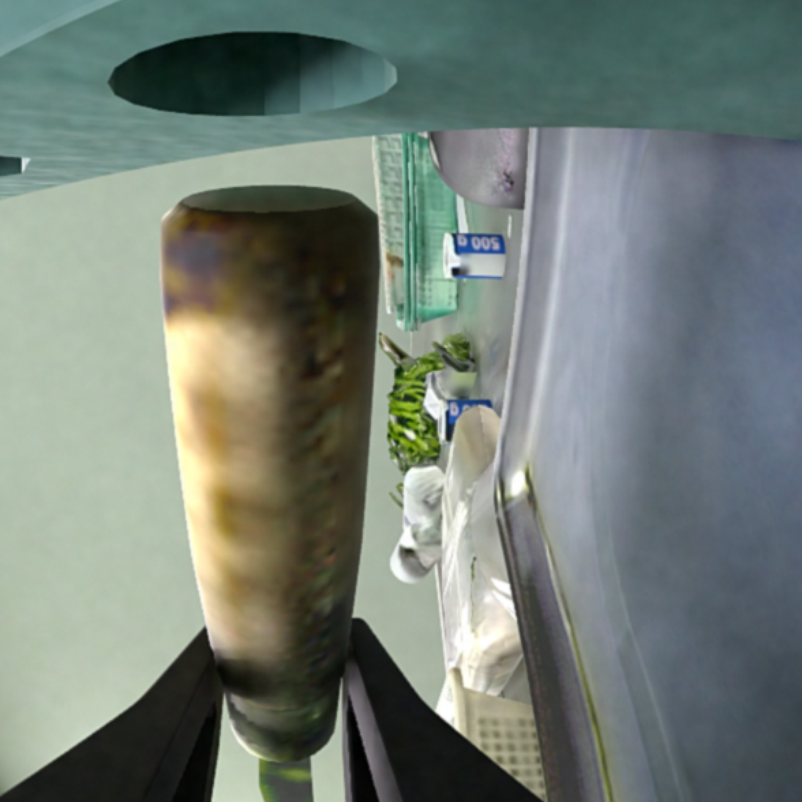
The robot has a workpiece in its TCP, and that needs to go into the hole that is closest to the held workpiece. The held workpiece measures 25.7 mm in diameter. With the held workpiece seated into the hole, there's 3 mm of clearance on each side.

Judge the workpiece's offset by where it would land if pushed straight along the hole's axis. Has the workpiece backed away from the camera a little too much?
Yes
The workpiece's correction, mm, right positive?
-1.7 mm
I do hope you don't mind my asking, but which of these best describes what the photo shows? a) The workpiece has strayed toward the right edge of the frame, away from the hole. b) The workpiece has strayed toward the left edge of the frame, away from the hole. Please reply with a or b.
a
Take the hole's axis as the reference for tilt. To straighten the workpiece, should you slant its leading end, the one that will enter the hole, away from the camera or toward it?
away
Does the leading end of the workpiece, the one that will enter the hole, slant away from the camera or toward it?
toward
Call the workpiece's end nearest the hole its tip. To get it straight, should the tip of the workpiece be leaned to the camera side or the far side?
Lean it 15° to the far side.
